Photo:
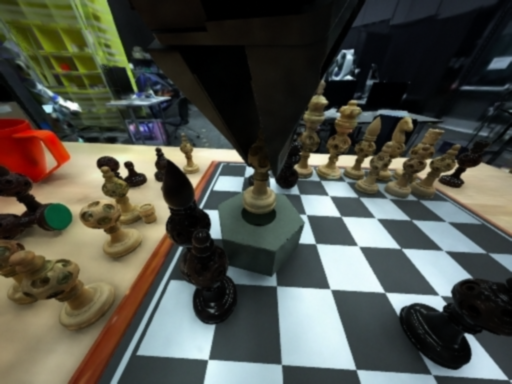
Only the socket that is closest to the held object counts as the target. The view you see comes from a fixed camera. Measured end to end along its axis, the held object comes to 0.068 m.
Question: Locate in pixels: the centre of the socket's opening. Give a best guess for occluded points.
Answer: (259, 213)
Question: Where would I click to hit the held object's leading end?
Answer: (259, 203)
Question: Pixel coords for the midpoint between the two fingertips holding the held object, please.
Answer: (264, 165)
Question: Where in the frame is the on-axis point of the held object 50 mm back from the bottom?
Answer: (263, 146)
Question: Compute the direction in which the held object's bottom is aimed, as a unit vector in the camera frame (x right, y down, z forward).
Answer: [-0.04, 0.81, 0.58]
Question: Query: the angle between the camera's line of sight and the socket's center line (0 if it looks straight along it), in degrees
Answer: 47°
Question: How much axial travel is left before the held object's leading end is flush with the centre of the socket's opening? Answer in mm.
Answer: 5 mm
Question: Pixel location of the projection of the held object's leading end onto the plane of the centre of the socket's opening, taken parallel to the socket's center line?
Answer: (259, 207)
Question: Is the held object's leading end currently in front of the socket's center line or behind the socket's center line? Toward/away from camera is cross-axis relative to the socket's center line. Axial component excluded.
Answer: behind
